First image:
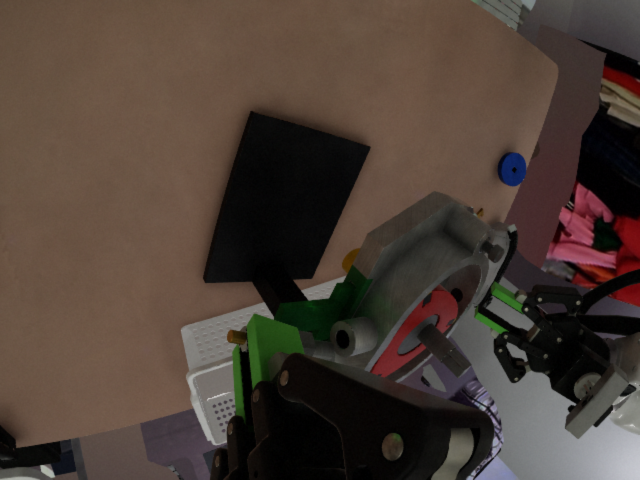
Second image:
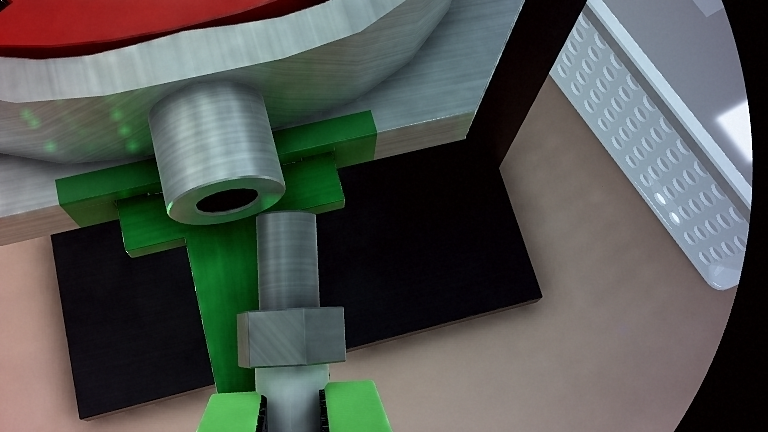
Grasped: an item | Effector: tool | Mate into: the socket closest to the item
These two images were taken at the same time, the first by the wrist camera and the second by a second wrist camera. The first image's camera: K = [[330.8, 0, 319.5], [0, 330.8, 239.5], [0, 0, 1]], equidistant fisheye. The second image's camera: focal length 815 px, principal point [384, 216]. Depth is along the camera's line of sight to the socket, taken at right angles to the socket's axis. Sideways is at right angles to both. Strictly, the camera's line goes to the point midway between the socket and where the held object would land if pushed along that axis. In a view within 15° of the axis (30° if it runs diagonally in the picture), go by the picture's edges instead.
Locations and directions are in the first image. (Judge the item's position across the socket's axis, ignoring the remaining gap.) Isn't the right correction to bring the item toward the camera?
Yes
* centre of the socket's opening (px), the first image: [342, 339]
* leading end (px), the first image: [328, 351]
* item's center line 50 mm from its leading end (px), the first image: [245, 338]
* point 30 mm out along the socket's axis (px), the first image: [295, 348]
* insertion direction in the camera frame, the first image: [0.78, 0.04, 0.62]
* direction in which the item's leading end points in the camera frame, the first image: [0.77, 0.30, 0.57]
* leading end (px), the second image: [286, 214]
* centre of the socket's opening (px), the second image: [227, 201]
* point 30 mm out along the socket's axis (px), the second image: [267, 376]
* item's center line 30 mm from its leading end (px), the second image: [292, 395]
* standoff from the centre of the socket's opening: 0.4 cm
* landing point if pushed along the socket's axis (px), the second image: [280, 190]
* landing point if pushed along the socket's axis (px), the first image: [335, 349]
